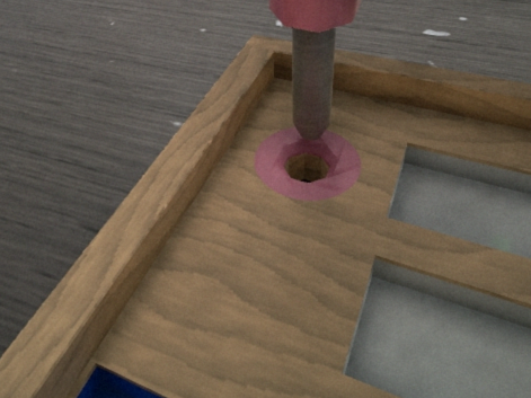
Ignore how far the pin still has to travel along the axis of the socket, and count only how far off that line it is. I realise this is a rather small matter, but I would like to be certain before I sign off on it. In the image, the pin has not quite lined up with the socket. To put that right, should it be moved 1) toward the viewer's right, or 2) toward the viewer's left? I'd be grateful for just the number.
2
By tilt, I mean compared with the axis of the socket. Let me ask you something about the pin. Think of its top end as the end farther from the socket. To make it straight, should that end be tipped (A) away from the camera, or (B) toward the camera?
A
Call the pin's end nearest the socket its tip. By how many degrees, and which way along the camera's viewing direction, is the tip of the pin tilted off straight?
5° away from the camera
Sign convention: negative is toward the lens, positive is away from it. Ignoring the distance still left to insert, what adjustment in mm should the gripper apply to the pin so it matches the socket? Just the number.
-7
